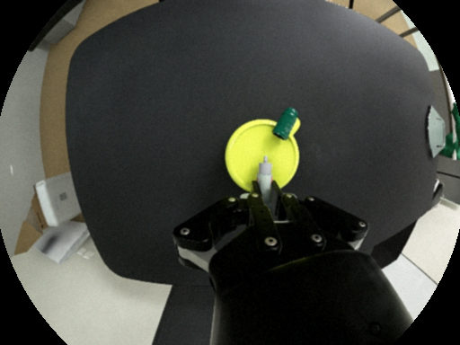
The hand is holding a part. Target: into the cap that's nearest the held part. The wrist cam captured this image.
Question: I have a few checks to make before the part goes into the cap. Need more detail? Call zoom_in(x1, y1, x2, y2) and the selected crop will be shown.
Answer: zoom_in(220, 110, 320, 210)
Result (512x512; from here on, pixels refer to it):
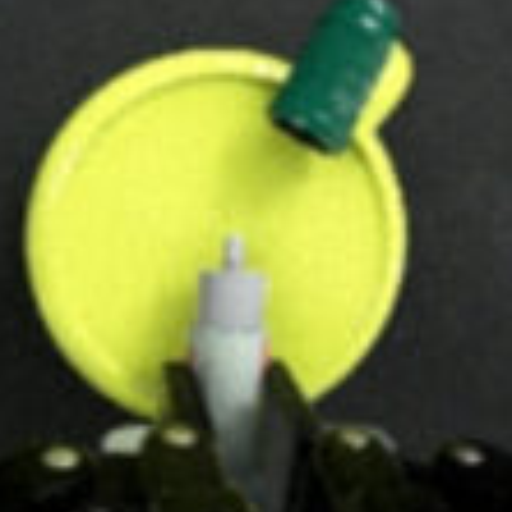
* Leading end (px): x=234, y=233
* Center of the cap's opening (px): x=301, y=136
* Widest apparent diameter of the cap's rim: 72 px
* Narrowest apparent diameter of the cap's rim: 12 px
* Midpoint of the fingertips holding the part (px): x=218, y=401
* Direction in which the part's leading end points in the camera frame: [0.03, -0.99, -0.13]
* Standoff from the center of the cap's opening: 25 mm
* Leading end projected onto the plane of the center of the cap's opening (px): x=294, y=128
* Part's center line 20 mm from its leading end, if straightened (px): x=184, y=320
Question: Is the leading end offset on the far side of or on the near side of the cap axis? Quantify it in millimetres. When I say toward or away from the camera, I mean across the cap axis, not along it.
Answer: Unclear from this view: probably between 25 mm to the near side and 0 mm. I'd look again from closer, or from another side.
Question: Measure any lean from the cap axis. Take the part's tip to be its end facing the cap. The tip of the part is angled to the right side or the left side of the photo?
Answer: It is angled to the left side.
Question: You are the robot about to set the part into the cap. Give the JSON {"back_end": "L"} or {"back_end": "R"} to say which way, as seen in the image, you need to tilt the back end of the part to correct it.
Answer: {"back_end": "L"}
